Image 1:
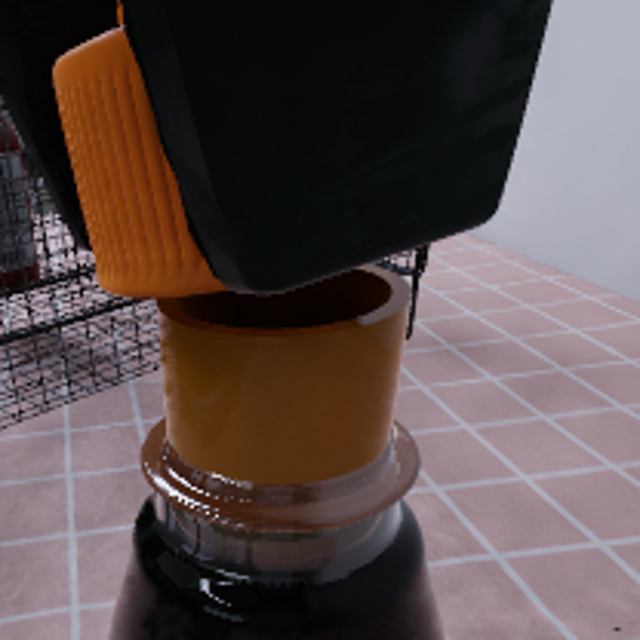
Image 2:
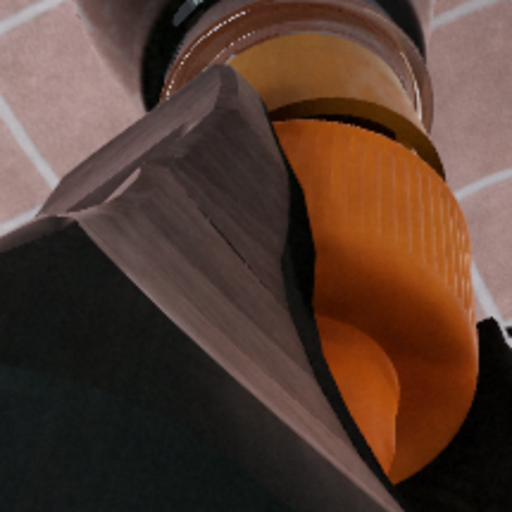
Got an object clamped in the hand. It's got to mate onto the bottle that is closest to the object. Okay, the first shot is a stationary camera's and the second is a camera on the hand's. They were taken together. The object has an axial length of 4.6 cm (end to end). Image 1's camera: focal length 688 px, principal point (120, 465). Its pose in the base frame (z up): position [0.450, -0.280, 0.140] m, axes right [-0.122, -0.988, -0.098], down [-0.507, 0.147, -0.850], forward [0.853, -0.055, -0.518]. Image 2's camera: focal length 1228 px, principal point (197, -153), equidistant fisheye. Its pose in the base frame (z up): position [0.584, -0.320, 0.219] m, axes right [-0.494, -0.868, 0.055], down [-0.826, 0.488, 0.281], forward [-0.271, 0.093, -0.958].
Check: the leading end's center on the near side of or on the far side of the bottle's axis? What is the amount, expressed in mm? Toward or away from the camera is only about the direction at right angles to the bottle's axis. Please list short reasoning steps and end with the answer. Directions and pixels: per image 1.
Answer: Image 1: leading end at (254, 245), bottle at (279, 291)
Image 2: leading end at (307, 259), bottle at (322, 209)
Let g be the gap along the axis, d the offset away from image 1's camera, and s the offset to the right in image 1
s ≈ -2.5 mm
In image 1 it looks 4.4 mm out along the axis: 0.95 g + 0.31 d + 0.01 s = 4.4
In image 2 it looks 4.4 mm out along the axis: 0.56 g - 0.82 d + 0.04 s = 4.4
Solving: g = 5.3 mm, d = -1.9 mm
=> near side, 1.9 mm

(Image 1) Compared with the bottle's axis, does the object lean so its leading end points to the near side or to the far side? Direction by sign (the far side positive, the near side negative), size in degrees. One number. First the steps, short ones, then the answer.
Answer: If it were straight, the object would be seen about 76° from end-on
It's seen about 79° from end-on
Its back end leans 79 - 76 = 3° to the far side, so its leading end points to the near side
=> -3

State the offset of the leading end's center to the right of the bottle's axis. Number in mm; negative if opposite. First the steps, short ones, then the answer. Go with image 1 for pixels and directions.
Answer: Leading end at (254, 245), bottle at (279, 291)
Gap along the axis ≈ 5.2 mm
Pushed straight on, it lands at (254, 297)
Its miss has a component of 24.8 px left
Scale that way ≈ 10.07 px/mm
Offset = 24.8 / 10.07 = 2.5 mm
=> -2.5

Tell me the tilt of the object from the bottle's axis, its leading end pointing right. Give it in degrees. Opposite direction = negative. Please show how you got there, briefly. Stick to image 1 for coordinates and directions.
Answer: Leading end at (254, 245)
10 mm back along its center line: (235, 135)
If it were straight, that would be at (254, 132)
The difference has a component of 19.2 px left
At about 11.32 px/mm, that's 19.2 / 11.32 = 1.7 mm
Its back end leans asin(1.7 / 10) = 10° that way, so its leading end points right
=> 10

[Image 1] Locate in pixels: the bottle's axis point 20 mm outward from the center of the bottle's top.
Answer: (284, 67)

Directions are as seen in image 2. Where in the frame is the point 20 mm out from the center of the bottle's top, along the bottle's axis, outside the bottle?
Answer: (355, 334)

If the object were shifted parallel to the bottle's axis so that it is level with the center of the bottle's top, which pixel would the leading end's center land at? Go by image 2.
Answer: (300, 229)

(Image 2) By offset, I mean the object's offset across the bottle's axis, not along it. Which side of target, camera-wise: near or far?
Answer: Far.

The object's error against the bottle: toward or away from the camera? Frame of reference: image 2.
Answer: Away
